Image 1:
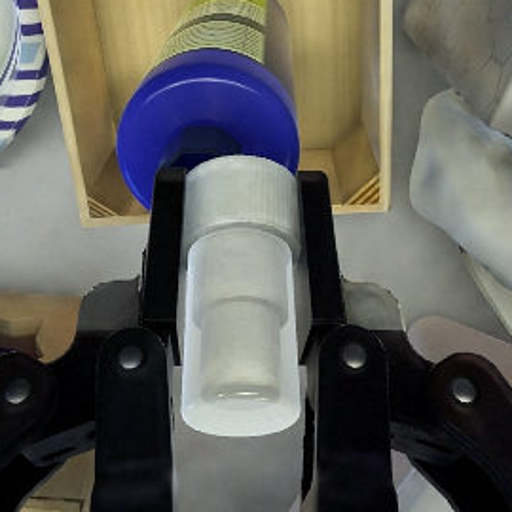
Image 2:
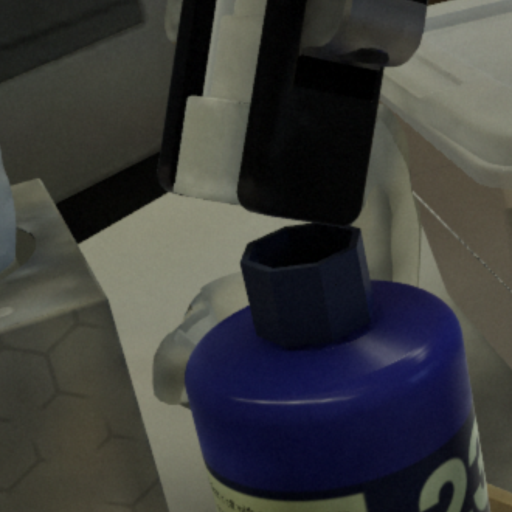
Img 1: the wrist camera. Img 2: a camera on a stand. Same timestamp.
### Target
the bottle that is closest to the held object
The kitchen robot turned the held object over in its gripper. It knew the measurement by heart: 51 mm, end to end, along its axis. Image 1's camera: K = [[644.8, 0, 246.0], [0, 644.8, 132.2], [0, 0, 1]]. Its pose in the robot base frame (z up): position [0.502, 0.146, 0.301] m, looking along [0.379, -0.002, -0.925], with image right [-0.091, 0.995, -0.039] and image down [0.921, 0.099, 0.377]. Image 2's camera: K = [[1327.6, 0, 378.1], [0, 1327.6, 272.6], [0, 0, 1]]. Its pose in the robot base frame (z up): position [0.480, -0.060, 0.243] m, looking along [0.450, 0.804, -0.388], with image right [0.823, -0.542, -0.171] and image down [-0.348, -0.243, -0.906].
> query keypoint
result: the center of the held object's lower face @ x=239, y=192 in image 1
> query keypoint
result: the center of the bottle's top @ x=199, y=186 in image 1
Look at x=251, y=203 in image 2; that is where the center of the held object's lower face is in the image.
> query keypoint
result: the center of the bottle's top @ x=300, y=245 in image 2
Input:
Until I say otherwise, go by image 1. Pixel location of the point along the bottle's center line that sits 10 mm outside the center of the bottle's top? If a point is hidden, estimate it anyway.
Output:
x=194, y=206

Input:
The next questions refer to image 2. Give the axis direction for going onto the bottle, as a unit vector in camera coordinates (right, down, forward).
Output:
[0.17, 0.91, 0.39]

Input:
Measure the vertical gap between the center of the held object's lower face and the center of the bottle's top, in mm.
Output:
6.8 mm

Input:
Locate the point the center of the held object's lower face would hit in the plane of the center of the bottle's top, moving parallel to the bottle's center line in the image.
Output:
x=258, y=238

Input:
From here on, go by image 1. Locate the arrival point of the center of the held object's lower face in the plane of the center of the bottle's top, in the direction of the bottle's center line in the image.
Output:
x=240, y=179

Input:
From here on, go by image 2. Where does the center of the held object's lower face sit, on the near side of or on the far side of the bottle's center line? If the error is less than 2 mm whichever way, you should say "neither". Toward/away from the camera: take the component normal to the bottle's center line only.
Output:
Far side

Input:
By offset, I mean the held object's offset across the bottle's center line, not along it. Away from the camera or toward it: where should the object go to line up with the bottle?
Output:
Toward it

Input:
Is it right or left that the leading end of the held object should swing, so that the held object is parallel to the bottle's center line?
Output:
Right

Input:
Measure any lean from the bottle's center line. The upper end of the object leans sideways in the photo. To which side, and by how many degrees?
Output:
Right, 20.6°

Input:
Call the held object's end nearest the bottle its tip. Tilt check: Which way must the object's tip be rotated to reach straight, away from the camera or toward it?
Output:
The tip must be rotated 16.1° away from the camera.

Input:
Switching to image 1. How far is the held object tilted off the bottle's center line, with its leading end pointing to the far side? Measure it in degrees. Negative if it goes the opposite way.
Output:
-25.0

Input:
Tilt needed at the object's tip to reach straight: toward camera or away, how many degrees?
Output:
Away, 25.0°
